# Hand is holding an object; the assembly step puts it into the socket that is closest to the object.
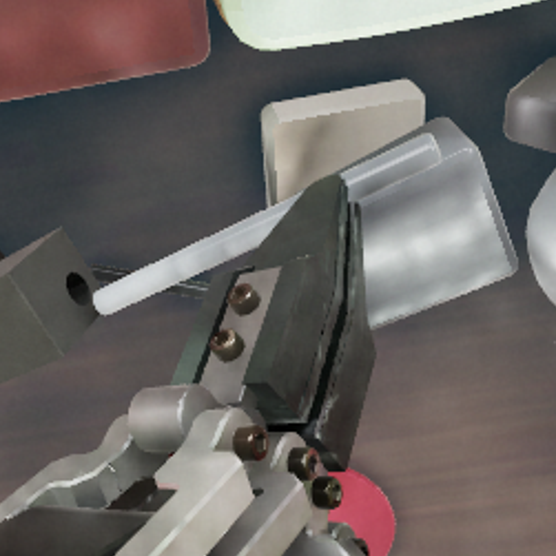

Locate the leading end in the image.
(99, 303)

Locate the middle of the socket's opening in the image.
(78, 289)

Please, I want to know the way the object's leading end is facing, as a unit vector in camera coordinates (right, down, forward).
[-0.78, 0.32, 0.54]

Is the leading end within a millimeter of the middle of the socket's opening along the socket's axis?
no

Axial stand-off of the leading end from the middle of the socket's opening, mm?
4 mm

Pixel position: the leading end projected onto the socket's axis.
(89, 283)

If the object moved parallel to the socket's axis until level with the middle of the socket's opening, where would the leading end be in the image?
(88, 308)

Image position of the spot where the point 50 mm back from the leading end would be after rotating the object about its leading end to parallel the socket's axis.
(274, 222)

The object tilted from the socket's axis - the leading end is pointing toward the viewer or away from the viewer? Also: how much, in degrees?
toward, 3 deg

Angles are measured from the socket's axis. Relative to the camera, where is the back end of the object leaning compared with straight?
Away from the camera

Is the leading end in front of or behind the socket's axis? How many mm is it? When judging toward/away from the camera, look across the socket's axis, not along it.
0 mm
